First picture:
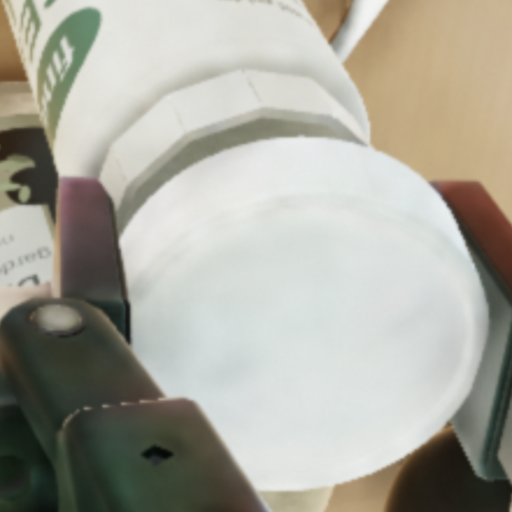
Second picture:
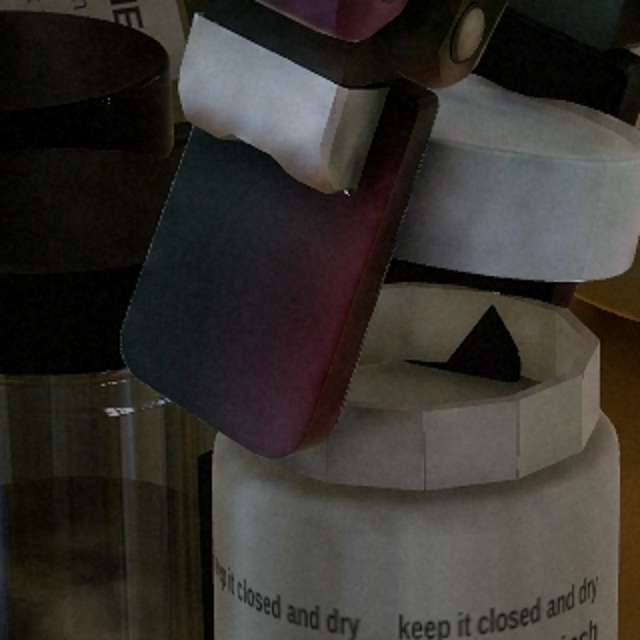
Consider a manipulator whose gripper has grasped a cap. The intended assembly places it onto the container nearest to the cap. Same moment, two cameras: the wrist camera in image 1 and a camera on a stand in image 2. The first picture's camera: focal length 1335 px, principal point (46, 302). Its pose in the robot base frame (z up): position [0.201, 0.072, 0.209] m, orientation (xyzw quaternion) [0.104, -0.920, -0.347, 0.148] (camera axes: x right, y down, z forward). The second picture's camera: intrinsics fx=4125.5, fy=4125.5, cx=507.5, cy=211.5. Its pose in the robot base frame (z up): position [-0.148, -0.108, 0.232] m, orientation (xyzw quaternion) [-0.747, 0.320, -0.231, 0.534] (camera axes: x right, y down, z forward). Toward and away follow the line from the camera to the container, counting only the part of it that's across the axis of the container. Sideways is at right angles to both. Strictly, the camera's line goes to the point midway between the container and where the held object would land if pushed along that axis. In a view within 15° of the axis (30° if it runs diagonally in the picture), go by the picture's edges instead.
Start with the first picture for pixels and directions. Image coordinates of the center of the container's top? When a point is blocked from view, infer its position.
(246, 227)
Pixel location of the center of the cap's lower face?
(283, 292)
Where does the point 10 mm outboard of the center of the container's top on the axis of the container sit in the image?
(272, 280)
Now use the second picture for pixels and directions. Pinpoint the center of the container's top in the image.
(416, 344)
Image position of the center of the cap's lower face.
(422, 219)
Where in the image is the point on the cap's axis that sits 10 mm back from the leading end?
(443, 120)
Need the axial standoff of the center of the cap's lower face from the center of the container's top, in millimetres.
13 mm
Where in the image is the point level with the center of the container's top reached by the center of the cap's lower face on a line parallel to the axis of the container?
(422, 346)
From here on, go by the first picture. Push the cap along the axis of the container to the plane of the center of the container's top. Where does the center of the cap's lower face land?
(248, 222)
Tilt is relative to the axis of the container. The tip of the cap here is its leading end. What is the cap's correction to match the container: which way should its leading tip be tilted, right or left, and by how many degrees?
Left, 7 degrees
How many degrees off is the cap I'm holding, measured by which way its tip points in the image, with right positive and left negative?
7°
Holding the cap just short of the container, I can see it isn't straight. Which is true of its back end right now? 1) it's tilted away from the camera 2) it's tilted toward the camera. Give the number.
2
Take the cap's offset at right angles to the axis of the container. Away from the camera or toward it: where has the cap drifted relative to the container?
Toward it
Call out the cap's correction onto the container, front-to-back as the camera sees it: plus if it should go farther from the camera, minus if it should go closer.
+1 mm
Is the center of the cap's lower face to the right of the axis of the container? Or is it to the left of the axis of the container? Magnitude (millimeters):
right, 1 mm
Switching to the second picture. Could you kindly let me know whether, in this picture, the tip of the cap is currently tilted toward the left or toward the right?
The tip is tilted toward the left.
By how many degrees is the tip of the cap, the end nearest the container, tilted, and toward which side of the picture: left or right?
12° to the left
